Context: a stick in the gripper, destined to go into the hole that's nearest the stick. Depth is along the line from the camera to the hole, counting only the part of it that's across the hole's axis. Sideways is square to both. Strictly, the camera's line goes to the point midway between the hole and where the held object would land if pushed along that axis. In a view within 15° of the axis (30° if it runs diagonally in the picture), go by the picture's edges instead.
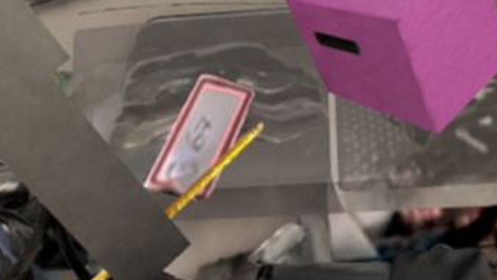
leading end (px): (261, 124)
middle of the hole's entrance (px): (336, 42)
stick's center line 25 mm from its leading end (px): (186, 194)
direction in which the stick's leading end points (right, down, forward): [0.73, -0.63, 0.26]
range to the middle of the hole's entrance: 14.4 cm
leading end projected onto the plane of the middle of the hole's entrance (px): (339, 54)
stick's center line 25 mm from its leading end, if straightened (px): (185, 192)
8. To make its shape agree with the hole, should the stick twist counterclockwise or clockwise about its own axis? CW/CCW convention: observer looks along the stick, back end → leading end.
clockwise
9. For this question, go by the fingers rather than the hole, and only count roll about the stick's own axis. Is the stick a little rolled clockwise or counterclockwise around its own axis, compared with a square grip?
counterclockwise
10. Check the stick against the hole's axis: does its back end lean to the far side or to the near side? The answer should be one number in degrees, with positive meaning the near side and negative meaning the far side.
-1
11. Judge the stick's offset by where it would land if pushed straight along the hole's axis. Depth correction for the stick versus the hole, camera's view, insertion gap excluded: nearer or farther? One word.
nearer
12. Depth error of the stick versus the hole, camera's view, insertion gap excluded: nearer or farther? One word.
farther
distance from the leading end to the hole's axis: 4 mm
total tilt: 2°
